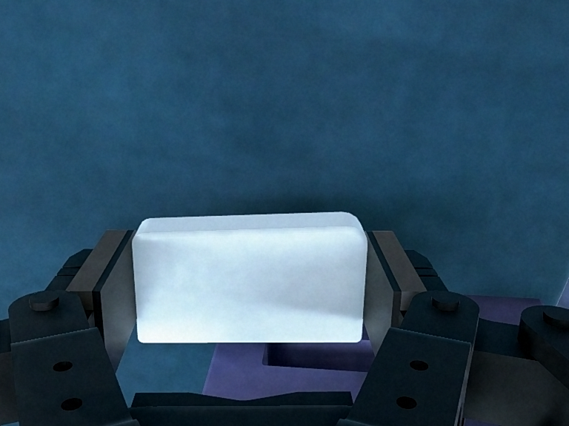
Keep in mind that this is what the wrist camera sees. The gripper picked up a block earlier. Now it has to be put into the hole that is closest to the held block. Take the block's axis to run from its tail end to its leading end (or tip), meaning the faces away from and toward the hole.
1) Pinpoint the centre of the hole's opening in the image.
[369, 355]
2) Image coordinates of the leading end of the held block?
[250, 331]
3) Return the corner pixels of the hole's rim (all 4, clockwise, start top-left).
[267, 333], [474, 346], [482, 379], [261, 365]
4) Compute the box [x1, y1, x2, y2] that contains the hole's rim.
[261, 333, 482, 379]
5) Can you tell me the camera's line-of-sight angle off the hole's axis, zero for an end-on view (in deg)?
49°
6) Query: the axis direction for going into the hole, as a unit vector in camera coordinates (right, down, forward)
[0.00, 0.88, 0.48]
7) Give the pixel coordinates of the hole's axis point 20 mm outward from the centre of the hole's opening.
[374, 294]
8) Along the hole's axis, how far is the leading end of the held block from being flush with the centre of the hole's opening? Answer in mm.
9 mm
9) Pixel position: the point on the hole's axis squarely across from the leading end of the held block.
[372, 328]
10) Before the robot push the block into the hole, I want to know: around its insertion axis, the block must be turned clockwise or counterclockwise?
Clockwise
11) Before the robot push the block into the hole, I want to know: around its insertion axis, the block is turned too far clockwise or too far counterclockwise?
Too far counterclockwise
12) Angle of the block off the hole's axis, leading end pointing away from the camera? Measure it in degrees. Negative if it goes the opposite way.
-9
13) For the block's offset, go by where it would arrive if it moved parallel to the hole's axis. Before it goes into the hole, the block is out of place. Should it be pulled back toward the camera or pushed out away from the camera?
Pushed out
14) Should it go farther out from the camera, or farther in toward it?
Farther out from the camera, 3 mm.
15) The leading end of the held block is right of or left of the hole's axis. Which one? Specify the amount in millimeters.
Left, 31 mm
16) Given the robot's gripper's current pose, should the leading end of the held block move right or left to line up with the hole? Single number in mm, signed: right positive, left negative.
31
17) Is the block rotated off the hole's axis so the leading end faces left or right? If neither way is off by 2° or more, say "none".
none
